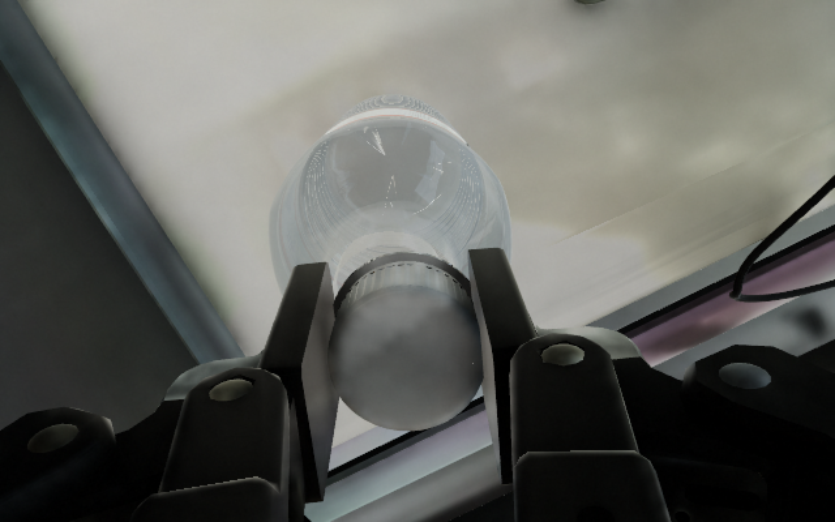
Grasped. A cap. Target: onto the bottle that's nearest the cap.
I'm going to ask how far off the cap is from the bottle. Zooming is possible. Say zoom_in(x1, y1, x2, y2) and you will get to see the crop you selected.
zoom_in(280, 230, 550, 500)
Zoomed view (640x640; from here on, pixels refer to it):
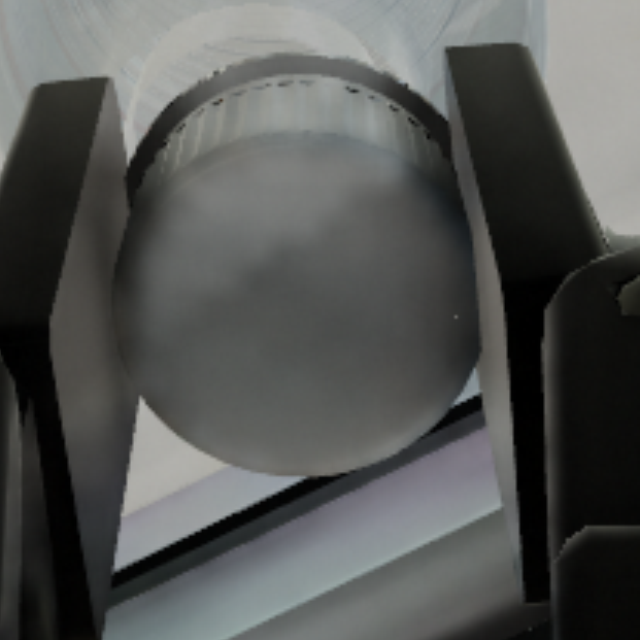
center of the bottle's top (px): (258, 169)
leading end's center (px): (300, 223)
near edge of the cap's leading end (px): (301, 49)
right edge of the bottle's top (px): (398, 170)
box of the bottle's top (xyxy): [118, 35, 396, 298]
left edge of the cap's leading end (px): (119, 222)
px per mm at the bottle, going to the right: 12.7
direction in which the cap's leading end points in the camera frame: [-0.01, -0.29, 0.96]
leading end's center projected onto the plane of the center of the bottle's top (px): (299, 192)
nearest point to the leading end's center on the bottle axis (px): (256, 199)
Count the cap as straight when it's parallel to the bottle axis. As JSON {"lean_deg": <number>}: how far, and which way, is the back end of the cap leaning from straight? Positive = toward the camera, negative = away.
{"lean_deg": -2}
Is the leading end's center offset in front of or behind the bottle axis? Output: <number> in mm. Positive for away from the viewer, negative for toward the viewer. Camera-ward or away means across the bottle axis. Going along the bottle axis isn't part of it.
2
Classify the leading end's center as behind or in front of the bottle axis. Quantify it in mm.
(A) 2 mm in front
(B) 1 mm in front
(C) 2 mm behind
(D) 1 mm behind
C
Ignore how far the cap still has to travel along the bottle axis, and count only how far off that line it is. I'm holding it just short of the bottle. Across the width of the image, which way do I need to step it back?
To the left.
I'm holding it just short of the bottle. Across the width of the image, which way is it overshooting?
To the right.
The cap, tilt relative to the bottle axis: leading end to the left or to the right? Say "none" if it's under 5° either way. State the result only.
none
